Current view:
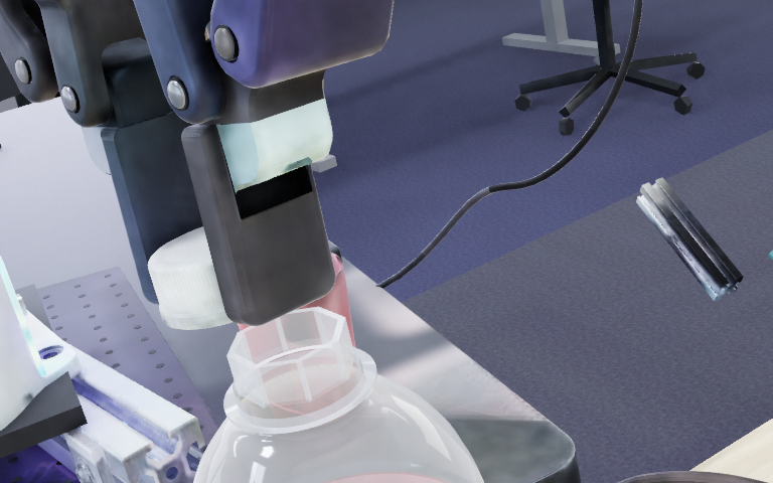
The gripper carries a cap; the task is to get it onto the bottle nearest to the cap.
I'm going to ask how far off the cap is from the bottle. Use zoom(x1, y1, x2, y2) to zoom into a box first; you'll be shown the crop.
zoom(30, 100, 360, 430)
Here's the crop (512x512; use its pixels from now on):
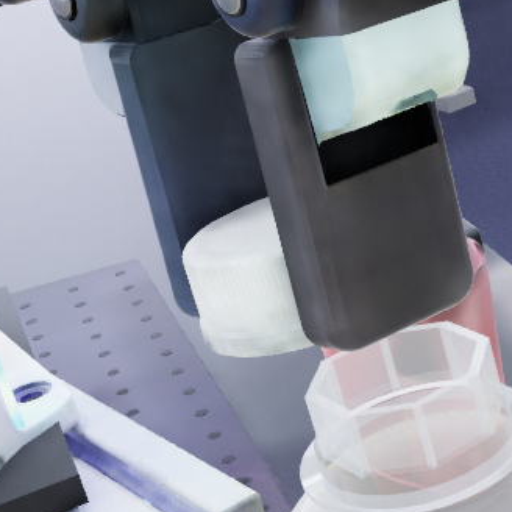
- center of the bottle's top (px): (397,367)
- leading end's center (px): (316,305)
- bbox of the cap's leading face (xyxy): [206, 259, 425, 357]
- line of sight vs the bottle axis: 64°
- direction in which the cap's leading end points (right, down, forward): [0.26, 0.92, 0.30]
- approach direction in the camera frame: [0.20, 0.90, 0.38]
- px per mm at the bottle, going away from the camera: 3.5
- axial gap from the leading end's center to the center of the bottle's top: 6.3 mm
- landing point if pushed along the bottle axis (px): (328,348)
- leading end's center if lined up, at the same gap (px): (385,322)
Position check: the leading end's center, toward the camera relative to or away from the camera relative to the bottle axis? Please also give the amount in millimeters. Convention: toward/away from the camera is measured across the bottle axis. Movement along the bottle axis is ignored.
away, 10.8 mm
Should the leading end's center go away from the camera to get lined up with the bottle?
no
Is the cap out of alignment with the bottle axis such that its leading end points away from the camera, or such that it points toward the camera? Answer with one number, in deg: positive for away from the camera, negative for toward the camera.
-5
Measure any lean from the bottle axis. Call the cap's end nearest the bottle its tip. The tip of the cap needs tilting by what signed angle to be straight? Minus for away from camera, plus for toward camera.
-5°
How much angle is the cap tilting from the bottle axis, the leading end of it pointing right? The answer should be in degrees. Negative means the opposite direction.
+2
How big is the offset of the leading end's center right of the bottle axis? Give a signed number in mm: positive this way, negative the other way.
-7.7
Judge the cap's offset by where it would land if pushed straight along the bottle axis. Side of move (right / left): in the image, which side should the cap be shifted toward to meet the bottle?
Right
